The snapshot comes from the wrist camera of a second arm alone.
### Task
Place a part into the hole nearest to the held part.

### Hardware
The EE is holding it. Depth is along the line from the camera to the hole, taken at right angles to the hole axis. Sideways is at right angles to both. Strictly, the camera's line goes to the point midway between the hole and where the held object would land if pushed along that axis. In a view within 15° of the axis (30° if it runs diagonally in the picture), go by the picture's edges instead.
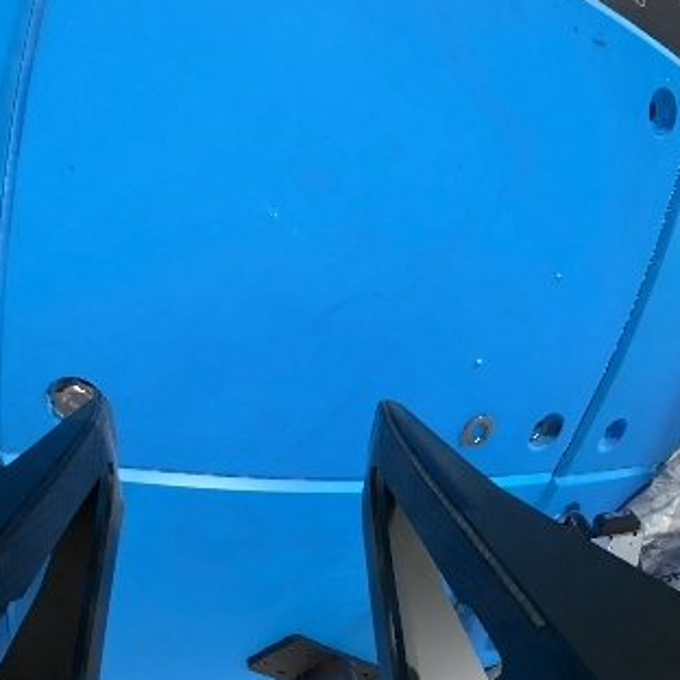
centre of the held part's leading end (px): (566, 517)
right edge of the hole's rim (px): (579, 503)
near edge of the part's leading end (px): (562, 513)
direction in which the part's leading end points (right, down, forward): [0.02, -0.56, 0.83]
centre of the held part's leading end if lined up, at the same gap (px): (568, 518)
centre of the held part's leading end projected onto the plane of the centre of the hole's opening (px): (564, 515)

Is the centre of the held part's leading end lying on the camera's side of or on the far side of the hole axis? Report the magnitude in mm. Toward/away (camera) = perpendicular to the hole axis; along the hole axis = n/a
Hard to tell from this view: probably between 25 mm to the camera's side and 0 mm. A closer look or another angle would help.

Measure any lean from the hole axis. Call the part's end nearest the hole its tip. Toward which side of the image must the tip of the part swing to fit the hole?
Left
